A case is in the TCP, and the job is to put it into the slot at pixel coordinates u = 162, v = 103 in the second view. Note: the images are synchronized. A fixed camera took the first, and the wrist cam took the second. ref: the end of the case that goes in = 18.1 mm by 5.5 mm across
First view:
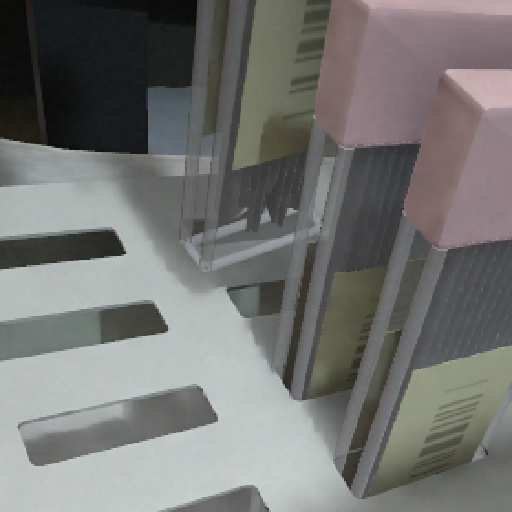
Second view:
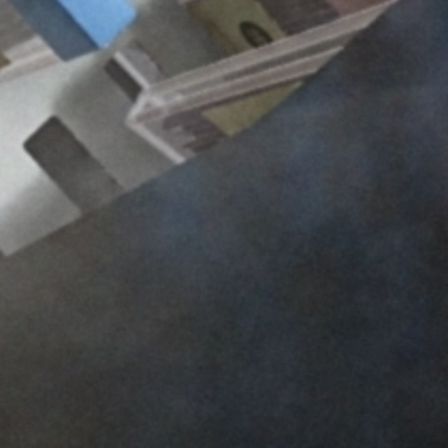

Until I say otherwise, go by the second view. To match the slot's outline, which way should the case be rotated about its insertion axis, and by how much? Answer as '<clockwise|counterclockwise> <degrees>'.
clockwise 12
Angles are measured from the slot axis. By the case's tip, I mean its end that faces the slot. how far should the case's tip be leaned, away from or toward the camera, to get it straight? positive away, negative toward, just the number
+9°
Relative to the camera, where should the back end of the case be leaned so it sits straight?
Toward the camera
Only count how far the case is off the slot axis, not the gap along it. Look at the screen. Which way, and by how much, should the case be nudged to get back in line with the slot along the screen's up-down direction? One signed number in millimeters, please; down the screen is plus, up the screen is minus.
-6.0 mm
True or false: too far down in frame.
True
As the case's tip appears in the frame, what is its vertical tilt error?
Tip tilted down
